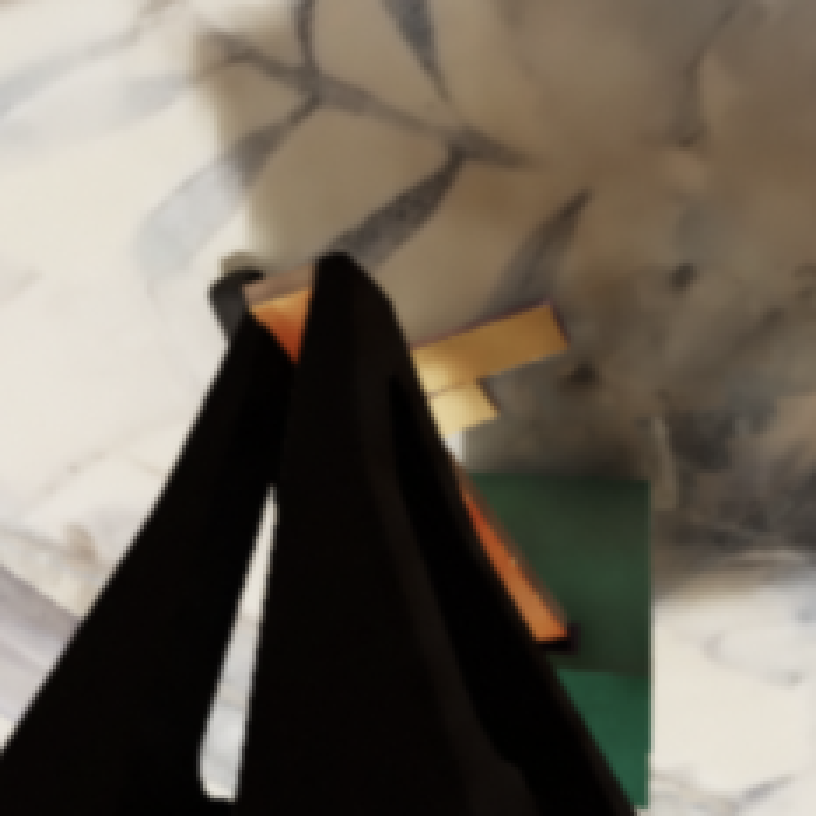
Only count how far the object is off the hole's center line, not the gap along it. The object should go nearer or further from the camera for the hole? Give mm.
Further, 2 mm.
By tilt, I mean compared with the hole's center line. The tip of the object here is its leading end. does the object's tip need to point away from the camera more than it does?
no
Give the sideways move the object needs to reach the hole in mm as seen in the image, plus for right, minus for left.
-1 mm
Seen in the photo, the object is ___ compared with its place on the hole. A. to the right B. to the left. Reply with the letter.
A
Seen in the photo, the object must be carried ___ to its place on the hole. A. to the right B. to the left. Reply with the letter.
B
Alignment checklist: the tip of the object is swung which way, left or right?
right
